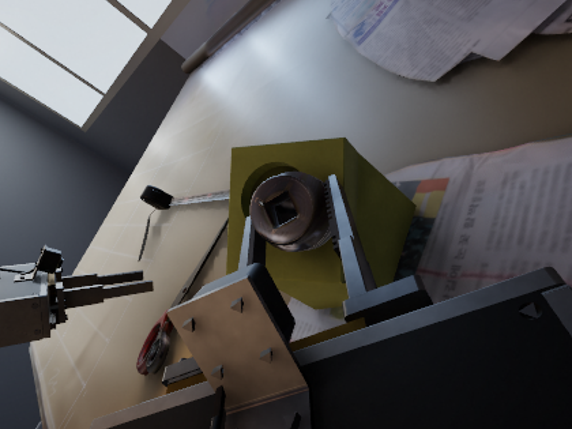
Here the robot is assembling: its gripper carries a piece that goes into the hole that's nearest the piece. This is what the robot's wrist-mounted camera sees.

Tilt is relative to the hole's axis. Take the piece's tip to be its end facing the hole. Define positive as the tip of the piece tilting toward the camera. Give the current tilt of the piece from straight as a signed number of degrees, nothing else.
-3
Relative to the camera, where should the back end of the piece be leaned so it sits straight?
Away from the camera
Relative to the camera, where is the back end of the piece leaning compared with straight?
Toward the camera
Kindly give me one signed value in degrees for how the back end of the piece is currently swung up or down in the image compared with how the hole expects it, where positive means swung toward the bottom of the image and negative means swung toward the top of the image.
+3°
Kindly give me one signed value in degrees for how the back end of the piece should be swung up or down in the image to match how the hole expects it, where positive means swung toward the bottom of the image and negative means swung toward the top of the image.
-3°
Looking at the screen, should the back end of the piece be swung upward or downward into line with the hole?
upward
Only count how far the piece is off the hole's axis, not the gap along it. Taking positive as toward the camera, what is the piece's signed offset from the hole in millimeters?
+22.6 mm
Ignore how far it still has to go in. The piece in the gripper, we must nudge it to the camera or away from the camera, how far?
Away from the camera, 22.6 mm.
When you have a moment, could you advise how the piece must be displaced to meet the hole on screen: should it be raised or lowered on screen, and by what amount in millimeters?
Raised, 2.9 mm
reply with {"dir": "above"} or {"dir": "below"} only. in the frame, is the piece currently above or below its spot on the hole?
{"dir": "below"}
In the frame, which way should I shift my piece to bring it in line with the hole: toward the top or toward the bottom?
top
